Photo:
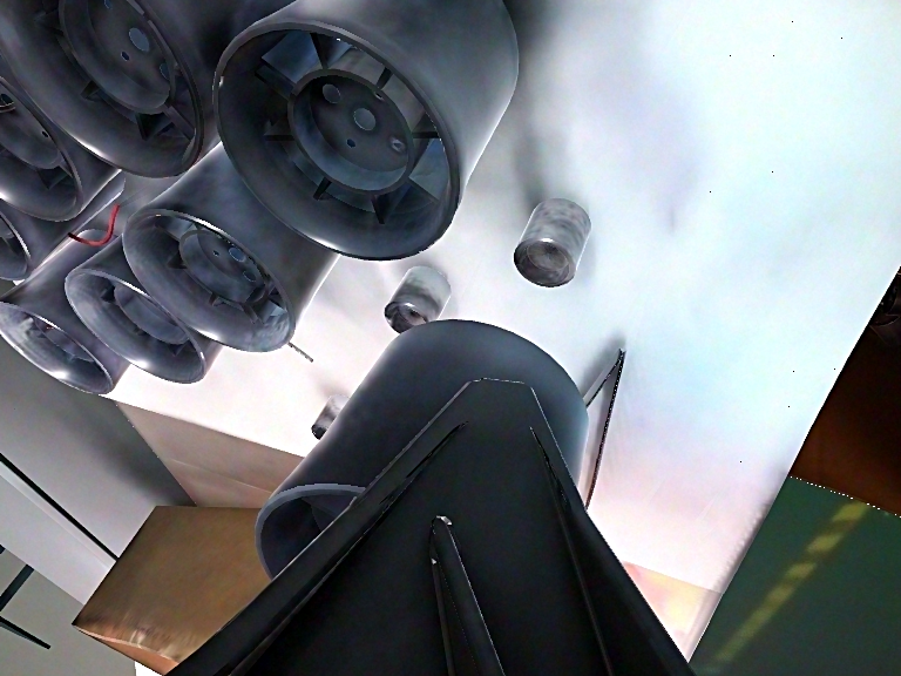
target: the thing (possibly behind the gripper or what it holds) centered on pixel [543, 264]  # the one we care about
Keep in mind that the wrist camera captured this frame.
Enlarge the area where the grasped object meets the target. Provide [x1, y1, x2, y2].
[300, 190, 720, 610]
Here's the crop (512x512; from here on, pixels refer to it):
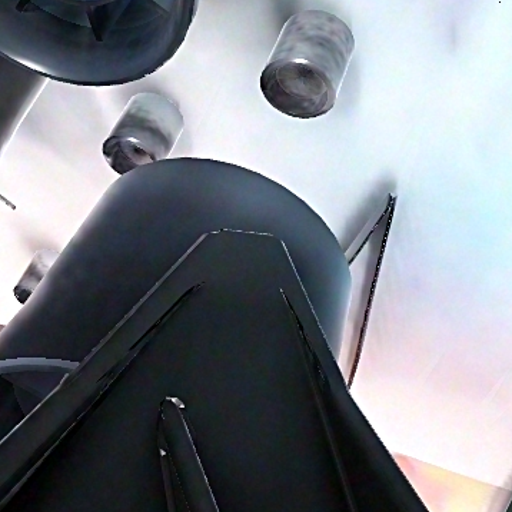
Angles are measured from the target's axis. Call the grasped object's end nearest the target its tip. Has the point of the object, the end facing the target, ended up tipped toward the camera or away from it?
Away from it
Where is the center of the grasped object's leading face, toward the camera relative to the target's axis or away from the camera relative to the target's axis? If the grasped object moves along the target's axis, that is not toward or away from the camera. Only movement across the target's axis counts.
Away
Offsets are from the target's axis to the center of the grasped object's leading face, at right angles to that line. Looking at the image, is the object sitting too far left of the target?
Yes
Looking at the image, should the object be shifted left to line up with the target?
No
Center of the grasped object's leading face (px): [215, 268]
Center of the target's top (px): [296, 90]
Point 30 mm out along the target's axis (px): [256, 185]
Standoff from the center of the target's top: 49.4 mm
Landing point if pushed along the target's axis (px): [286, 102]
